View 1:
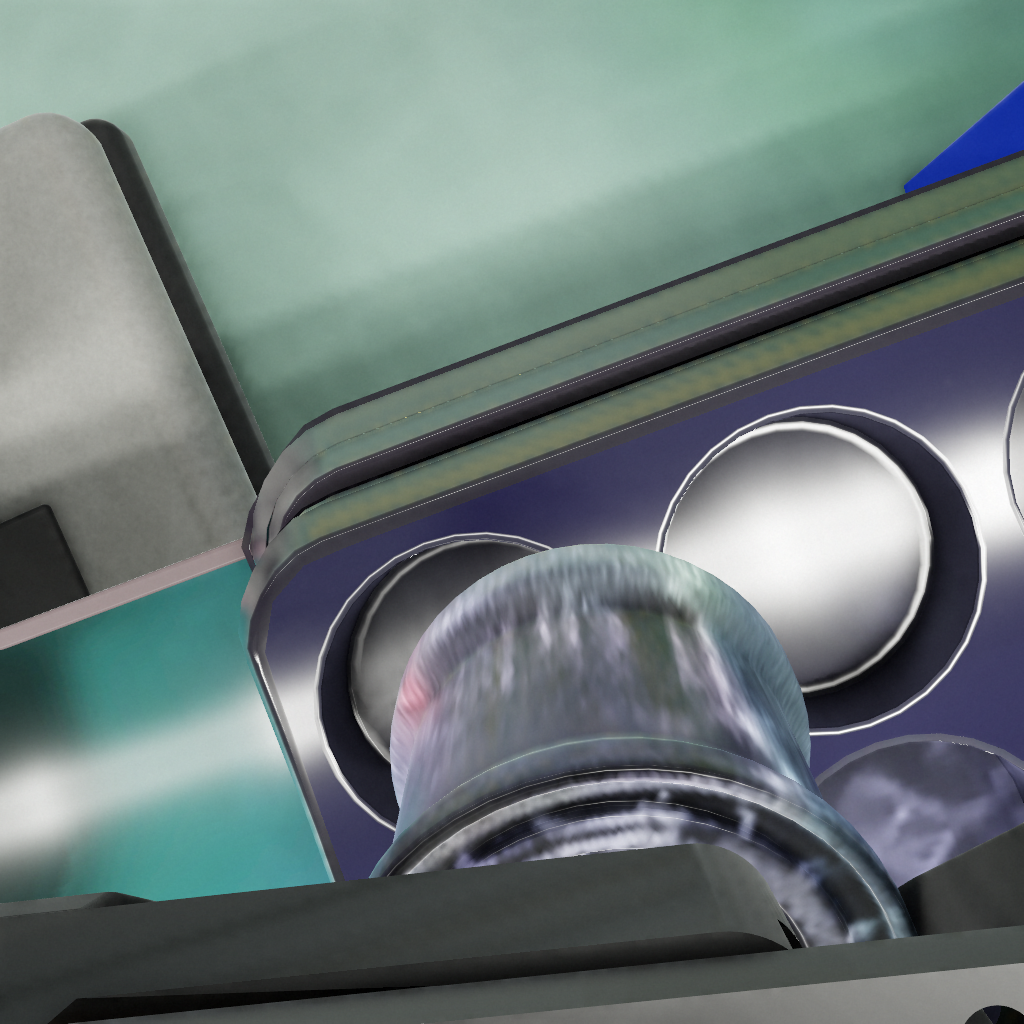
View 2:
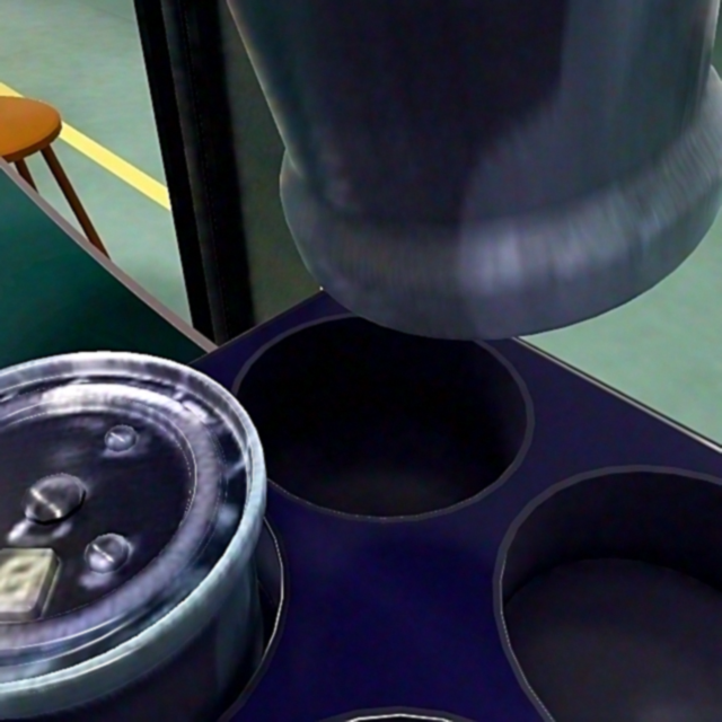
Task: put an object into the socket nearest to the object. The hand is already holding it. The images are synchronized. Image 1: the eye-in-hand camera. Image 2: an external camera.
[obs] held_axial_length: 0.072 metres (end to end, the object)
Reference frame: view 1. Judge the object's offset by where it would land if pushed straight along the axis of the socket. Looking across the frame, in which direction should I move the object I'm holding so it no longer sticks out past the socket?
To the left.
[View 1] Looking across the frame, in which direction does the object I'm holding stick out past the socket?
To the right.
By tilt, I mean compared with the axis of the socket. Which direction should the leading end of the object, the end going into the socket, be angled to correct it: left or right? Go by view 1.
right
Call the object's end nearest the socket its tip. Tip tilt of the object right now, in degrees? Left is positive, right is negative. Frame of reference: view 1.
+2°
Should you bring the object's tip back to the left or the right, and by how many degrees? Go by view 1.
The right, 2°
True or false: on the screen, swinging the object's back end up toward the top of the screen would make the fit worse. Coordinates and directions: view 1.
False
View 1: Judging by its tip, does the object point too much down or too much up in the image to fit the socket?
up
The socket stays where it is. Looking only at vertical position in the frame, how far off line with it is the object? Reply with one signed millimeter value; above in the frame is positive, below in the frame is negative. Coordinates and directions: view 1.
+7.8 mm
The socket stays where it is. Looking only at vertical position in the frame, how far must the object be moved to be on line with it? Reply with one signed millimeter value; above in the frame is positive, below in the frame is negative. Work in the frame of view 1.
-7.8 mm
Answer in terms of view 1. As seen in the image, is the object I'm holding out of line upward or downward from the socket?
upward
